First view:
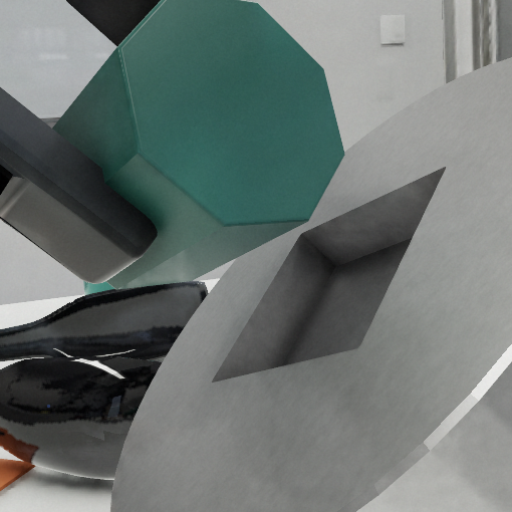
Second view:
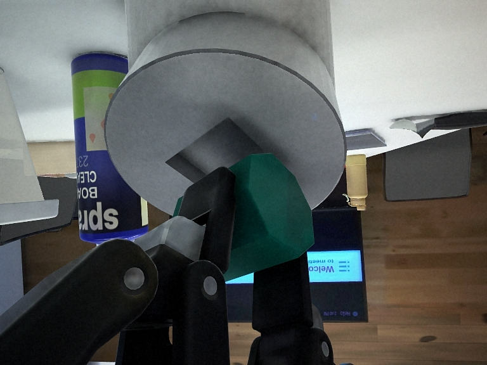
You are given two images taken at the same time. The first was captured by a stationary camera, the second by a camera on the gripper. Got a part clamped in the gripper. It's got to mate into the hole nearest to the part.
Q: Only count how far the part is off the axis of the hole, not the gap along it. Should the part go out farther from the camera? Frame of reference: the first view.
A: No
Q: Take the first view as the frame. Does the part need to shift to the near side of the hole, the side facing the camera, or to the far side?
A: near
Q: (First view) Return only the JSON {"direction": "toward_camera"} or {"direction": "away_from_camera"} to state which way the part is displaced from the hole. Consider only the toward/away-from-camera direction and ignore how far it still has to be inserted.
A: {"direction": "away_from_camera"}
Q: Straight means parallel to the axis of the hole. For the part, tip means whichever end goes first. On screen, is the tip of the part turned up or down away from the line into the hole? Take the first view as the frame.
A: up
